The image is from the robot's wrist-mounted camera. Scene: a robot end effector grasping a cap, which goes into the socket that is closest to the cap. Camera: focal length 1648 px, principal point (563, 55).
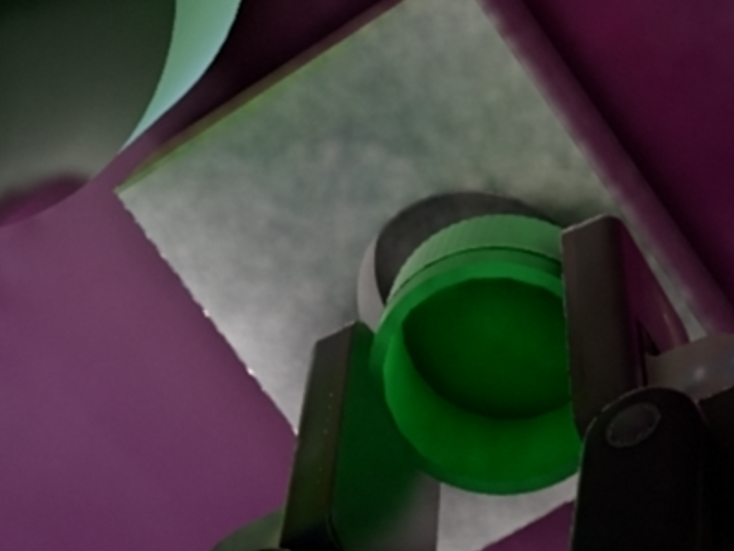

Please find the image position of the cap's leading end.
(507, 317)
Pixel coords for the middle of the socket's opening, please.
(475, 302)
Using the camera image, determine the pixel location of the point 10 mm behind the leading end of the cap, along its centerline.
(501, 355)
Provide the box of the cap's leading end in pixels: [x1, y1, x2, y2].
[392, 210, 623, 421]
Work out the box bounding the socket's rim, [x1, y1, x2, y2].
[357, 189, 594, 410]
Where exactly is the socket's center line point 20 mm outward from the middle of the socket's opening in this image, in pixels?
(448, 375)
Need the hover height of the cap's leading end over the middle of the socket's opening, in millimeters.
3
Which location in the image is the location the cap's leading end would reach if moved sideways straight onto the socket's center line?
(471, 311)
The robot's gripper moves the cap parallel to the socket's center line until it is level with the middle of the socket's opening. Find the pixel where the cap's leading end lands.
(510, 308)
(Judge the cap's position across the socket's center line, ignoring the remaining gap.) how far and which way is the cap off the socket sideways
4 mm right
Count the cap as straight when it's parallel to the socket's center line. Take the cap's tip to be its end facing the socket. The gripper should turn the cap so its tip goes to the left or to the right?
So the tip goes to the right.
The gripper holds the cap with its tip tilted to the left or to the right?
The tip is tilted to the left.
